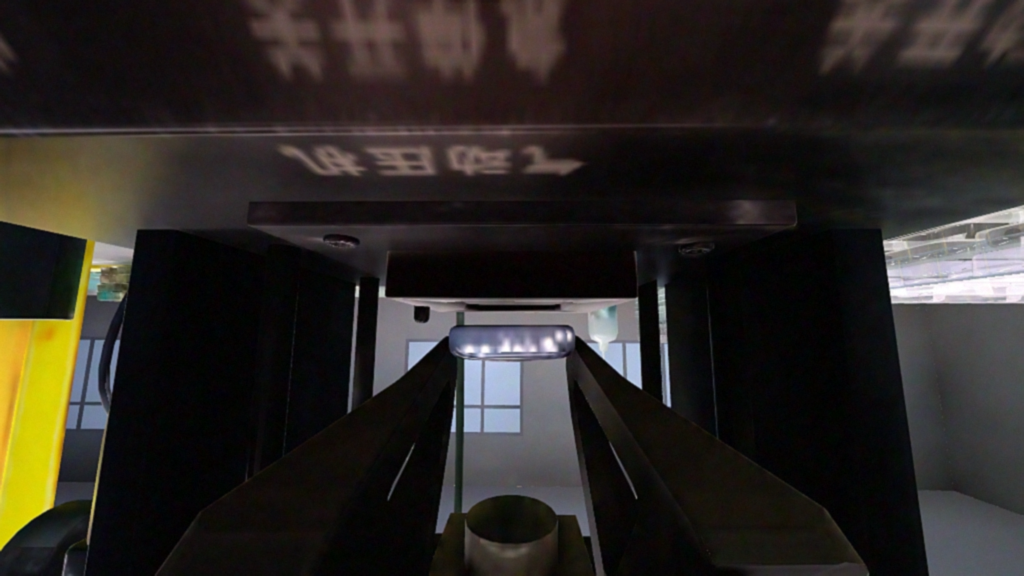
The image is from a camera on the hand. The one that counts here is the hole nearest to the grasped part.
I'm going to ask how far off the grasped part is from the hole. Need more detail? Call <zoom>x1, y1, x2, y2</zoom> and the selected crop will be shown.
<zoom>350, 110, 720, 480</zoom>
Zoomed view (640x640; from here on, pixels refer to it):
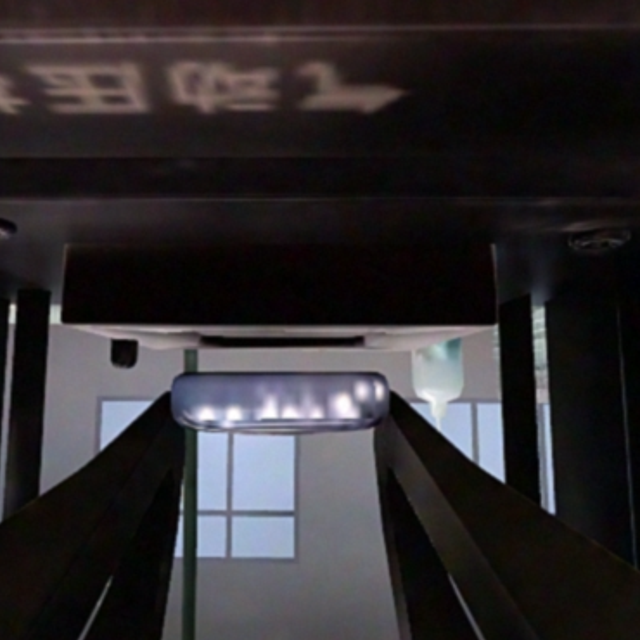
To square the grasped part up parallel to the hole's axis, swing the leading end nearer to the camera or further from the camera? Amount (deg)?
Further, 0.1 degrees
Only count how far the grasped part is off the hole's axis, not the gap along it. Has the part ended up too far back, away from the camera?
No
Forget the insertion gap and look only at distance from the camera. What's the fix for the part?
Move it away from the camera.
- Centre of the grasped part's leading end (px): (278, 373)
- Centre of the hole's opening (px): (281, 340)
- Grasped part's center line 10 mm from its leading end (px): (278, 423)
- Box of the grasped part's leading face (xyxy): [165, 370, 397, 375]
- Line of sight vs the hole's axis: 85.7 degrees
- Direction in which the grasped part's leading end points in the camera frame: [0.00, -0.99, 0.13]
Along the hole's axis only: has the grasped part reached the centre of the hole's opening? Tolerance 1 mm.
No
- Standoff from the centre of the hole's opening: 0.84 cm
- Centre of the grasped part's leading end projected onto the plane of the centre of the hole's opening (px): (278, 332)
